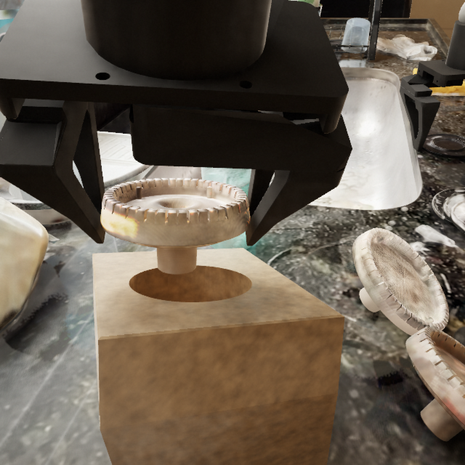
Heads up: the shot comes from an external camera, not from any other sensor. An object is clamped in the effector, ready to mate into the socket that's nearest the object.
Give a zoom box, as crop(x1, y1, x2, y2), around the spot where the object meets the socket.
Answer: crop(20, 150, 290, 420)
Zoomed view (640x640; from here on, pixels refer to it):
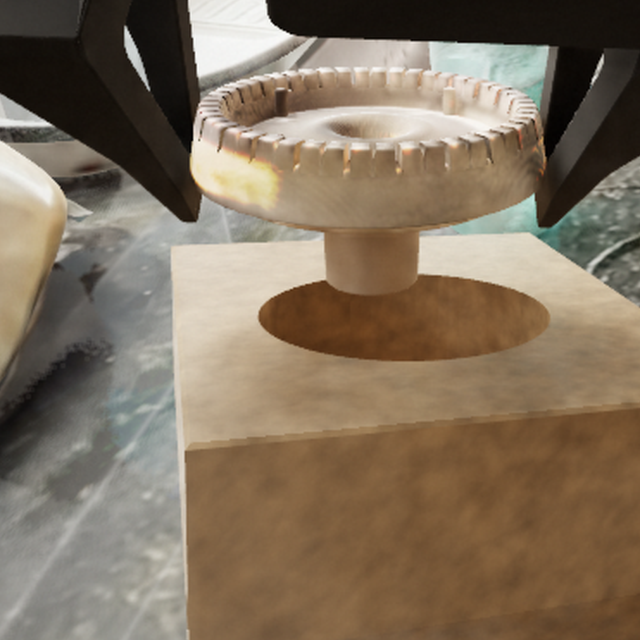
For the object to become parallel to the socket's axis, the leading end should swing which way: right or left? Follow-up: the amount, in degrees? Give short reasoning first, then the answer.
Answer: Leading end at x=372, y=277
30 mm back along its center line: x=371, y=139
If it were straight, that would be at x=374, y=135
The difference has a component of 2.2 px left
At about 5.01 px/mm, that's 2.2 / 5.01 = 0.4 mm
Its tail end leans asin(0.4 / 30) = 1° that way, so its leading end points right
So: Left, 1°
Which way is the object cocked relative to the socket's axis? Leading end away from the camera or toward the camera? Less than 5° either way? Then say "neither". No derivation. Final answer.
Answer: Away
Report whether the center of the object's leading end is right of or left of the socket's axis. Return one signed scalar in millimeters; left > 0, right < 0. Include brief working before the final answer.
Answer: Leading end at x=372, y=277, socket at x=406, y=311
Gap along the axis ≈ 7.2 mm
Pushed straight in, it lands at x=371, y=310
Its miss has a component of 34.3 px left
Scale that way ≈ 4.79 px/mm
Offset = 34.3 / 4.79 = 7.2 mm
So: 7.2
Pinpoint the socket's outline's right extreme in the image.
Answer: x=549, y=312
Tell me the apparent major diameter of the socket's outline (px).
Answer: 292 px
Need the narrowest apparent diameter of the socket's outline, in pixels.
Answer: 88 px
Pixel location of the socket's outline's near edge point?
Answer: x=407, y=361
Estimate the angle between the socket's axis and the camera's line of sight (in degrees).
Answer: 73°
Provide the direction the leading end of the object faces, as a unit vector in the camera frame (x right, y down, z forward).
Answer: [-0.04, 0.95, 0.32]
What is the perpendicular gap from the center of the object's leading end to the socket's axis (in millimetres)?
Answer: 7.2 mm
